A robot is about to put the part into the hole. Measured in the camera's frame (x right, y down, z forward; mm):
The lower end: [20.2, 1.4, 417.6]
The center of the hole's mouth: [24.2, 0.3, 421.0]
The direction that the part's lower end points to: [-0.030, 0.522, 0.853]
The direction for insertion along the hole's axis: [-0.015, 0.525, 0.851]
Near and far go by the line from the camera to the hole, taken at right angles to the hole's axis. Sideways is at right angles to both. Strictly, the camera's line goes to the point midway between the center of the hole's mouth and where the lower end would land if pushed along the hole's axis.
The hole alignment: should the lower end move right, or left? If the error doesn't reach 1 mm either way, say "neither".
right
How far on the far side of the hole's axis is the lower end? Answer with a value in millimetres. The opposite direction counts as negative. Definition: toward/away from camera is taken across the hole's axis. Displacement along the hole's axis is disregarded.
-3
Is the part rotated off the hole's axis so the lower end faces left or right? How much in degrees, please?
1° left
